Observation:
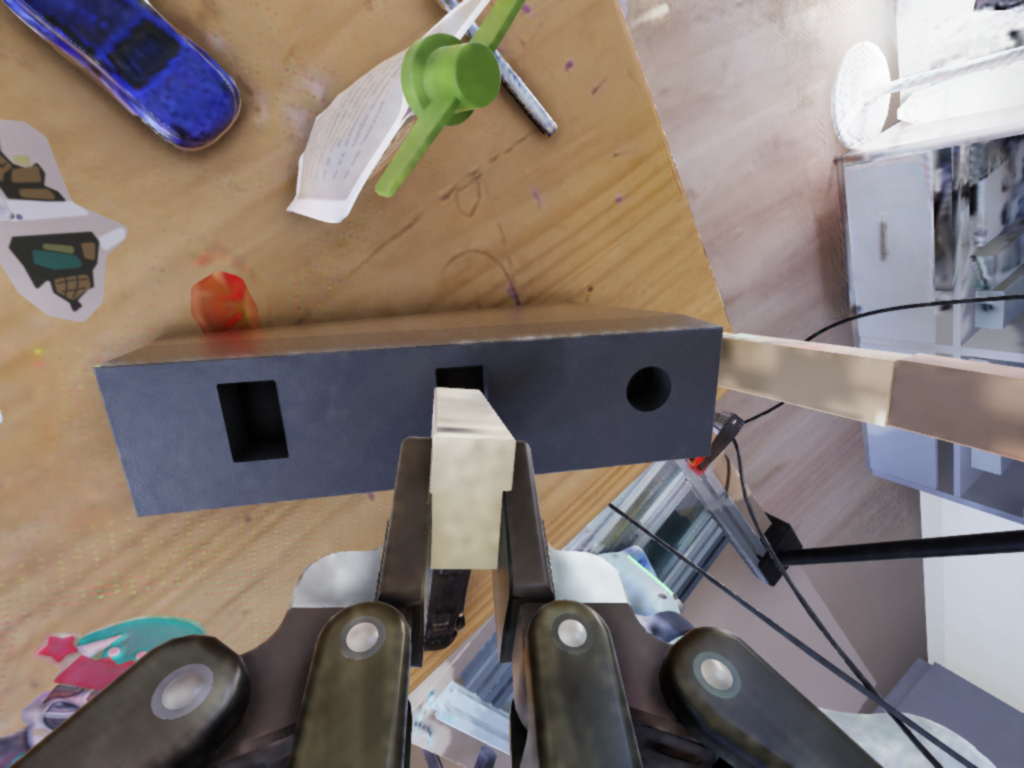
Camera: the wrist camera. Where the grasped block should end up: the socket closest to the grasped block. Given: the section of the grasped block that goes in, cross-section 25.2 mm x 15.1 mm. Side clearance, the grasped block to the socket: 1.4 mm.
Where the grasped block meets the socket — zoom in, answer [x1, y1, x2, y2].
[280, 250, 700, 670]
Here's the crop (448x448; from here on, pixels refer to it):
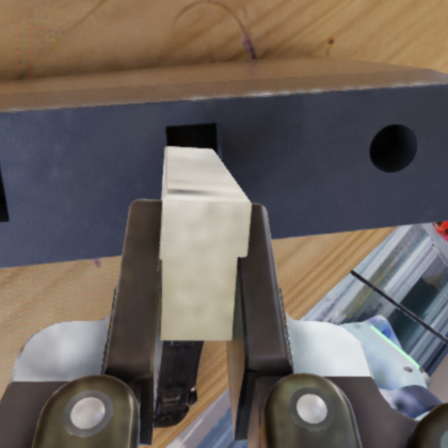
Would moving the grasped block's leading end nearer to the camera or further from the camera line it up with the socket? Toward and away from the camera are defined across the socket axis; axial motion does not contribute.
nearer
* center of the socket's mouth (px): (195,165)
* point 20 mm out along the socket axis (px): (200,187)
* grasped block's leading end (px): (186,187)
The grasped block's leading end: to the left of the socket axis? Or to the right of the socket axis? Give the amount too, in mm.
left, 4.1 mm
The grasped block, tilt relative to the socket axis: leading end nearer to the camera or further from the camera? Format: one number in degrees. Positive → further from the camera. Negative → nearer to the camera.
10
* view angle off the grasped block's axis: 12°
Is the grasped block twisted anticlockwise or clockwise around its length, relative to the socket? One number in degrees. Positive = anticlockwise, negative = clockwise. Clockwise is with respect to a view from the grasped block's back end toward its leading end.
-8
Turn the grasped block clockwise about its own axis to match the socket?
no
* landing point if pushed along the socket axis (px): (184,174)
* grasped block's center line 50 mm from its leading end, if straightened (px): (199,270)
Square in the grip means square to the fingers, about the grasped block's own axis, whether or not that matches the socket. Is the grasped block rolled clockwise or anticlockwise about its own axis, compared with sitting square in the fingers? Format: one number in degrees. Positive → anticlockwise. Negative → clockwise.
-1
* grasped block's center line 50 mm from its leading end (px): (196,233)
